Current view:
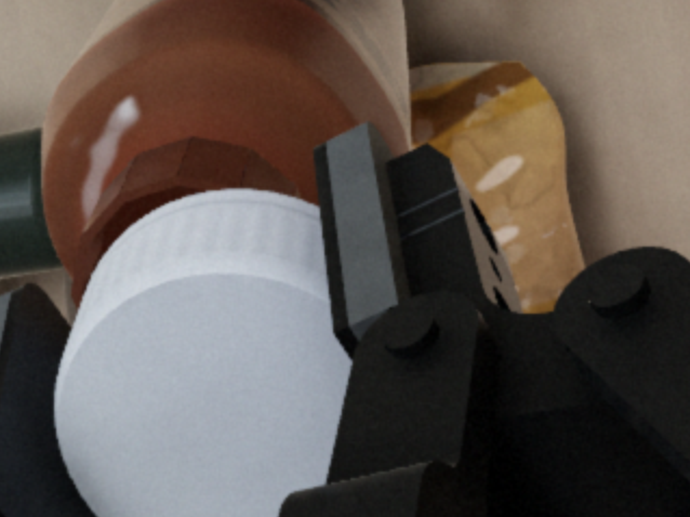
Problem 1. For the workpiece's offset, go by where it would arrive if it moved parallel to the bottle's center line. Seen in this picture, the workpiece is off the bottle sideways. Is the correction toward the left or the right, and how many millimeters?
Toward the left, 8.4 mm

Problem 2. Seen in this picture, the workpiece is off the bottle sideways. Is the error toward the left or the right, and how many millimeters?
Toward the right, 8.4 mm

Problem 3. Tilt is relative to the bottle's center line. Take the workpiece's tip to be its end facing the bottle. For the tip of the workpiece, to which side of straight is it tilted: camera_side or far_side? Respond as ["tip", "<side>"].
["tip", "camera_side"]

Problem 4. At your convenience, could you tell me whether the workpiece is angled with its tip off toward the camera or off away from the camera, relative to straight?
Toward

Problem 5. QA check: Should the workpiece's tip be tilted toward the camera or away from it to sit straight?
The tip should be tilted 3.3° away from the camera.

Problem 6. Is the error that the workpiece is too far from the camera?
No

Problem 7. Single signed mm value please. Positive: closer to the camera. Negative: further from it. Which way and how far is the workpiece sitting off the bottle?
11.2

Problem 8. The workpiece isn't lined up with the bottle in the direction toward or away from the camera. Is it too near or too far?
Too near
